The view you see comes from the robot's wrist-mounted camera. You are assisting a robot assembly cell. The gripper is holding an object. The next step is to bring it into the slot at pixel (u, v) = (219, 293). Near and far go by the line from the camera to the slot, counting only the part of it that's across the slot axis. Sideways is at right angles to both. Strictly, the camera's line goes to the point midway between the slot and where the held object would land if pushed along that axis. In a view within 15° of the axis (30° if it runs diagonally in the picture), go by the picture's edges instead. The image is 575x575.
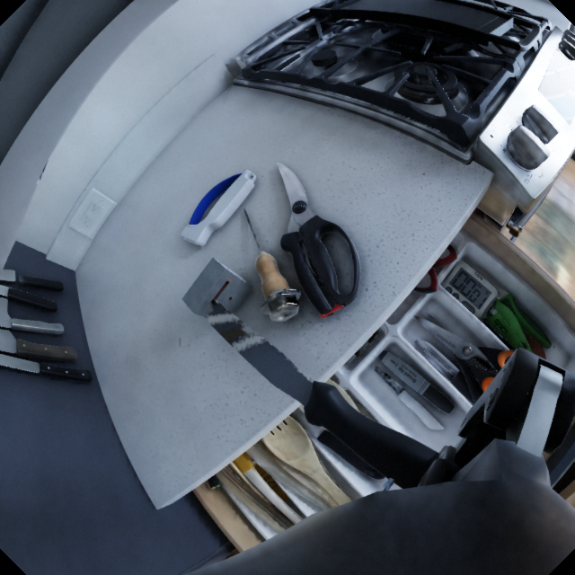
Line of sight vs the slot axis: 50.8 degrees
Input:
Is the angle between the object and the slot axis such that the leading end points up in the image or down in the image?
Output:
Down
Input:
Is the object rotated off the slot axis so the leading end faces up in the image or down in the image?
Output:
Down
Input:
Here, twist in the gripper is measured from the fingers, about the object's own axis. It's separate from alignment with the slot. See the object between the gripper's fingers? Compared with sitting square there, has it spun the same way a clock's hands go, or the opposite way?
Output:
It has spun the opposite way to a clock's hands, by 23.2°.
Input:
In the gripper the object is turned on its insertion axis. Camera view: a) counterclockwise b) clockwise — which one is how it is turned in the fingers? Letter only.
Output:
a
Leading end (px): (208, 308)
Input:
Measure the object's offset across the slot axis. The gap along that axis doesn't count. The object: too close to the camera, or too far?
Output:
Too close
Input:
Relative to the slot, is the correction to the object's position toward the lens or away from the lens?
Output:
Away from the lens
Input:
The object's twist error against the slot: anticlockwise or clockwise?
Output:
The twist error is anticlockwise.
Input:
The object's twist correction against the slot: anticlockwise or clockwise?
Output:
The twist correction is clockwise.
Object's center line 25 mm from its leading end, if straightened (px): (221, 322)
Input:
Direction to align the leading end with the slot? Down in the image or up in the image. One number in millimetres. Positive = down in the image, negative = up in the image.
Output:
-19.9
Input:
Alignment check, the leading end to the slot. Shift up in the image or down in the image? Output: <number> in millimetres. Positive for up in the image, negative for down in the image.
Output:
19.9
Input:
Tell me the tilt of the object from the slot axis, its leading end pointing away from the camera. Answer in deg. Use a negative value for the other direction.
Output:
13.2
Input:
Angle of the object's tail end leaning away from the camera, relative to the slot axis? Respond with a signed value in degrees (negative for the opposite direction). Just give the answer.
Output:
-13.2
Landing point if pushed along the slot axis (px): (204, 304)
